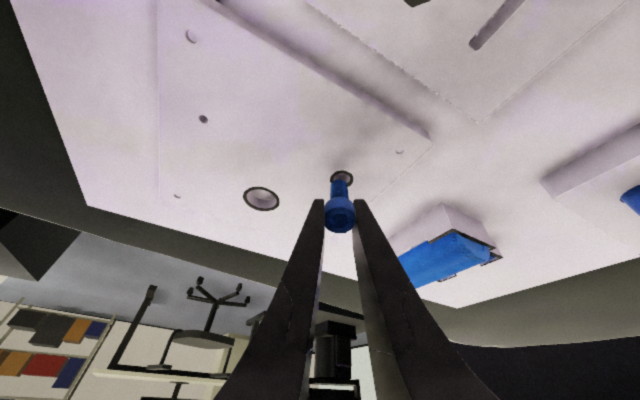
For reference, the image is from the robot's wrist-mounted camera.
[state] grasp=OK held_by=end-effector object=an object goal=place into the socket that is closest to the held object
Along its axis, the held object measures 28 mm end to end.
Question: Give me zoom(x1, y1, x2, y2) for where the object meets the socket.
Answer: zoom(280, 150, 400, 270)
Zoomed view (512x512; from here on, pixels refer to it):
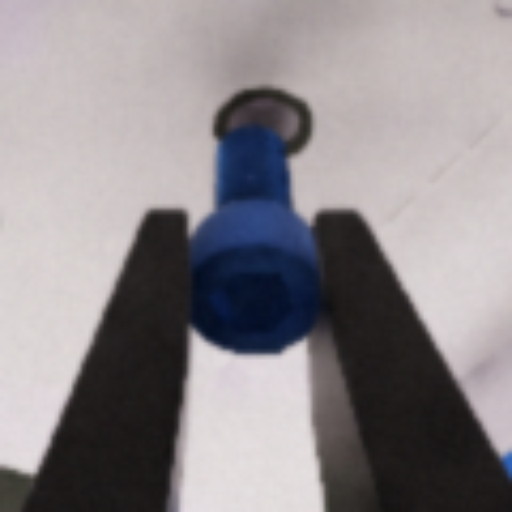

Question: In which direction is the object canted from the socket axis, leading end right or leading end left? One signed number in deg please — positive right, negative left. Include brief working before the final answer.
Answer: Leading end at (251, 154)
20 mm back along its center line: (253, 253)
If it were straight, that would be at (253, 295)
The difference has a component of 0.9 px right
At about 10.18 px/mm, that's 0.9 / 10.18 = 0.1 mm
Its rear end leans asin(0.1 / 20) = 0° that way
Final answer: 0

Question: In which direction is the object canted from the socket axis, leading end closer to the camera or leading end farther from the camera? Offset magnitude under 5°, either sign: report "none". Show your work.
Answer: Leading end at (251, 154)
20 mm back along its center line: (253, 253)
If it were straight, that would be at (253, 295)
The difference has a component of 35.1 px closer to the camera
At about 6.28 px/mm, that's 35.1 / 6.28 = 5.6 mm
Its rear end leans asin(5.6 / 20) = 16° that way, so its leading end points farther from the camera
Final answer: Farther

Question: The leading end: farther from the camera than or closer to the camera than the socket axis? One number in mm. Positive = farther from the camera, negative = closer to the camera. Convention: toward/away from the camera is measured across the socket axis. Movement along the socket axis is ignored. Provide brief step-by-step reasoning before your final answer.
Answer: Leading end at (251, 154), socket at (263, 127)
Gap along the axis ≈ 8.7 mm
Pushed straight in, it lands at (250, 104)
Its miss has a component of 23.5 px closer to the camera
Scale that way ≈ 6.1 px/mm
Offset = 23.5 / 6.1 = 3.9 mm
Final answer: -3.9

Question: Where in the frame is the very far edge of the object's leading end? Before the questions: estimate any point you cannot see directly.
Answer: (252, 186)
